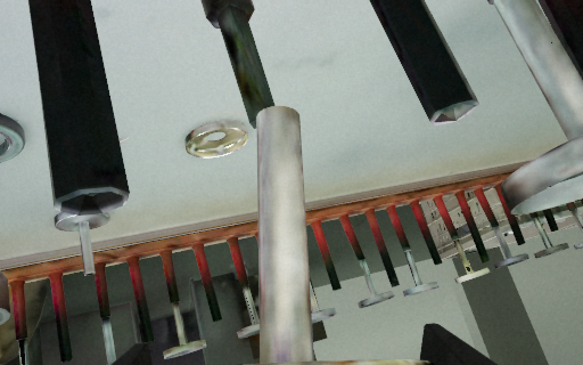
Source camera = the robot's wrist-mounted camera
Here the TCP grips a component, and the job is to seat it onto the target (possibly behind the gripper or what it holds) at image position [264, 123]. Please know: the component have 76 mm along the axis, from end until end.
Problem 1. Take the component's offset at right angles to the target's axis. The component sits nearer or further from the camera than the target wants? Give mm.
Nearer, 5.7 mm.
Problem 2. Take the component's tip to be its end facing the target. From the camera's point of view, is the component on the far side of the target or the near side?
The near side
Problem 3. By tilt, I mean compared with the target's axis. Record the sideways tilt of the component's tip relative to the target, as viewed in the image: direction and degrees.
Right, 12°
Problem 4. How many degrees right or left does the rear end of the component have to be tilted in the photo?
12° right.
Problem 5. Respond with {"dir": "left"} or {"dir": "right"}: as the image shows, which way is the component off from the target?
{"dir": "right"}
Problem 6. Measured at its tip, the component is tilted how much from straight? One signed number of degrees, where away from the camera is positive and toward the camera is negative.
+6°
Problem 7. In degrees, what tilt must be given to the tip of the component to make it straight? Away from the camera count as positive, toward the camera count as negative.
-6°
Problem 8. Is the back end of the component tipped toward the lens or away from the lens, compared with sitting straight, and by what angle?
Toward the lens, 6°
